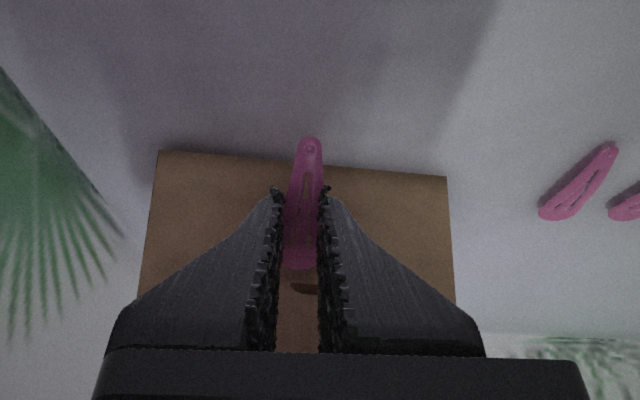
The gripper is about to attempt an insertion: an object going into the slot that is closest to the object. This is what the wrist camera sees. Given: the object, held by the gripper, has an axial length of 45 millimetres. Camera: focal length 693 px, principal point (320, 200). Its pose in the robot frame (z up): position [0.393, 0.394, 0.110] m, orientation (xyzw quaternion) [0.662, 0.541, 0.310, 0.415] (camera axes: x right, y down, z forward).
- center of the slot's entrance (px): (314, 289)
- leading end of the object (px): (298, 269)
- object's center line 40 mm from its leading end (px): (309, 157)
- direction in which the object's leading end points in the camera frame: [-0.09, 0.73, 0.68]
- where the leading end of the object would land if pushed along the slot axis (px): (295, 277)
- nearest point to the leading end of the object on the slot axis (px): (317, 282)

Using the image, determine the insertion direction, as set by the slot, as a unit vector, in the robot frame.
[0.93, -0.37, 0.00]

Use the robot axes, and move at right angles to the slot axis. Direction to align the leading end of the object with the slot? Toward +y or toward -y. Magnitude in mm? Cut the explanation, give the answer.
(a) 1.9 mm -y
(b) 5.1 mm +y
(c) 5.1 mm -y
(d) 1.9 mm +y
b

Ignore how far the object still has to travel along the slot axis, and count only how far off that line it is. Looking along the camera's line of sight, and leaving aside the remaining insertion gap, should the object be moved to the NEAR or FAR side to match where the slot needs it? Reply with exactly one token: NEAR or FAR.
NEAR

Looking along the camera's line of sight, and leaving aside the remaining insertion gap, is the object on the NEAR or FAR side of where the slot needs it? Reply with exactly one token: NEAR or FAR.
FAR

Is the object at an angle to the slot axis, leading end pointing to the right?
yes

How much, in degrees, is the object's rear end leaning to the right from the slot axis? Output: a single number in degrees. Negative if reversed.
-10

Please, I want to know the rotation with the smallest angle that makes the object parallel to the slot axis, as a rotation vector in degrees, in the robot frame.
[7, 18, -4]

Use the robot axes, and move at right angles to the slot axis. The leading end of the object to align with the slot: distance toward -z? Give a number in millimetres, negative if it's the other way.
-3.2

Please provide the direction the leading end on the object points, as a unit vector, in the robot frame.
[0.90, -0.28, 0.34]

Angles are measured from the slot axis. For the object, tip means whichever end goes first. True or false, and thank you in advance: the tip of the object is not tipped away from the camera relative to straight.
True
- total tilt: 20 deg
